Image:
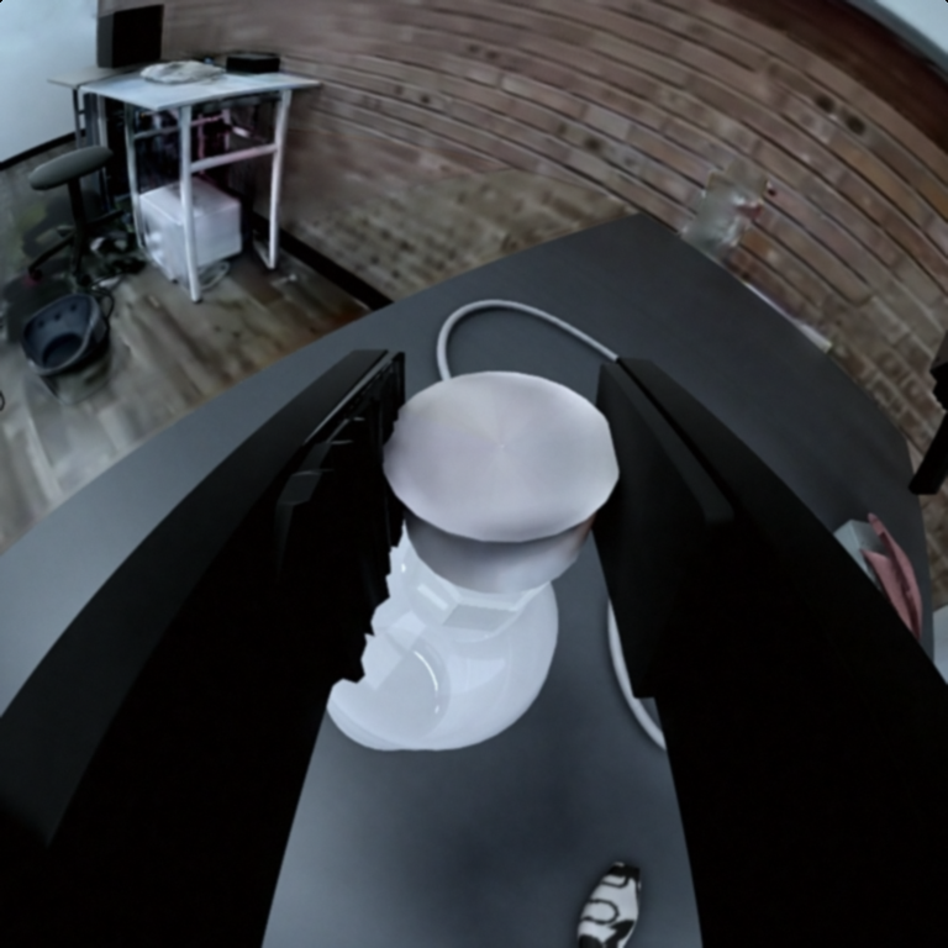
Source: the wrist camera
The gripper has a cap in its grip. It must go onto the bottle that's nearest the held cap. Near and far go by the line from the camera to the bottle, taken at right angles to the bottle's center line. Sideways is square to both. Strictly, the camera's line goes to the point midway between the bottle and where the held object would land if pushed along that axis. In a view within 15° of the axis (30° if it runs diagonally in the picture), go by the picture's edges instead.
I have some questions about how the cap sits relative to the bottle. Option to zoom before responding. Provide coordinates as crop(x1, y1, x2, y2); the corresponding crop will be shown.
crop(330, 350, 660, 680)
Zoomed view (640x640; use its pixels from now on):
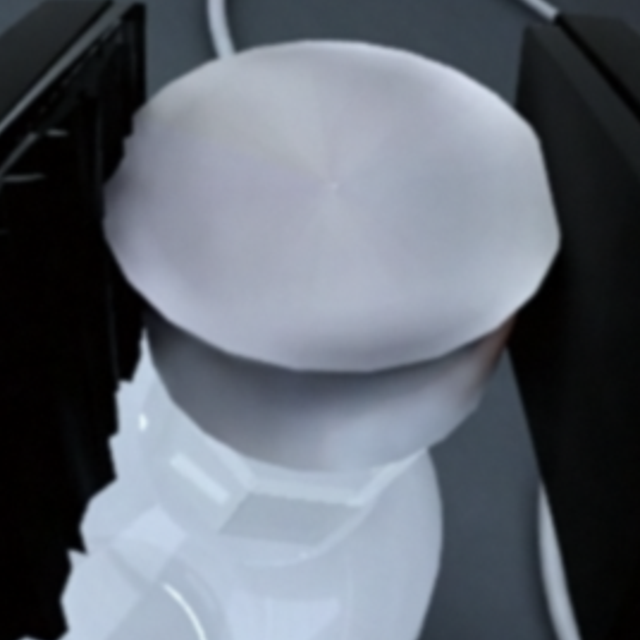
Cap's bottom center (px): (325, 312)
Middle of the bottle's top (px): (310, 372)
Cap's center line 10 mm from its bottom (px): (329, 235)
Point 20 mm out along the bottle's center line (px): (391, 252)
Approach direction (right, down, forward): [-0.27, 0.56, 0.79]
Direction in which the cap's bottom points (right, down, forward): [0.00, 0.67, 0.74]
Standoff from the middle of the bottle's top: 6 mm
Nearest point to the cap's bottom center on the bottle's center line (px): (330, 343)

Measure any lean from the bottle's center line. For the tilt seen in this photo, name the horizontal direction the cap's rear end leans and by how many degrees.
Left, 17.0°

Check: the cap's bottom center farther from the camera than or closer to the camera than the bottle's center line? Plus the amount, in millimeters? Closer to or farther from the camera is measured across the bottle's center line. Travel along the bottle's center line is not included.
2 mm farther

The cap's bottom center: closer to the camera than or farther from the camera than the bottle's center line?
Farther
